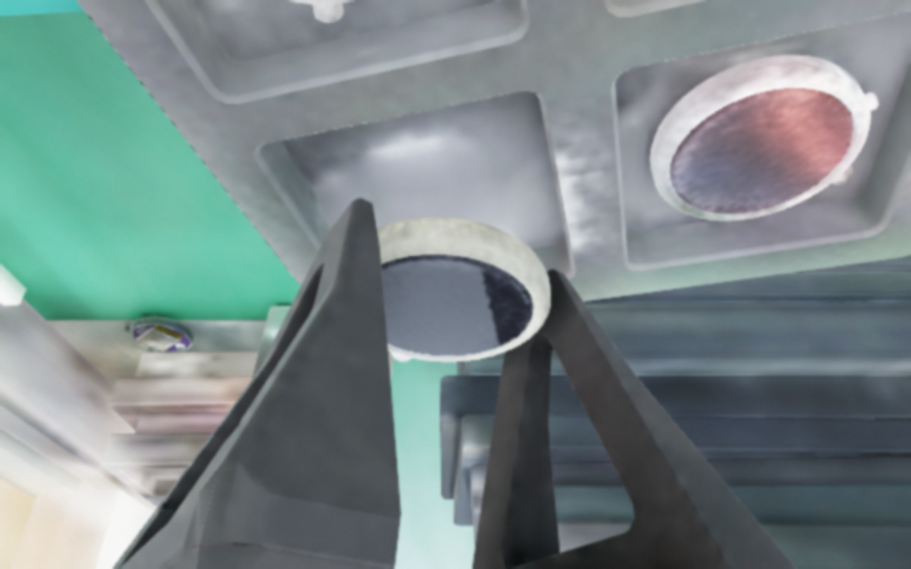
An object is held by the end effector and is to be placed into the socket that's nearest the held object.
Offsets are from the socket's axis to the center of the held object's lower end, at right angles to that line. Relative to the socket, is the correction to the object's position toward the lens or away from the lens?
Away from the lens

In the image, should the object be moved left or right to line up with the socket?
Left

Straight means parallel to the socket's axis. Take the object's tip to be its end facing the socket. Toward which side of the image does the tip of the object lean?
Right

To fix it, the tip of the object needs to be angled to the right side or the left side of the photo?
It needs to be angled to the left side.
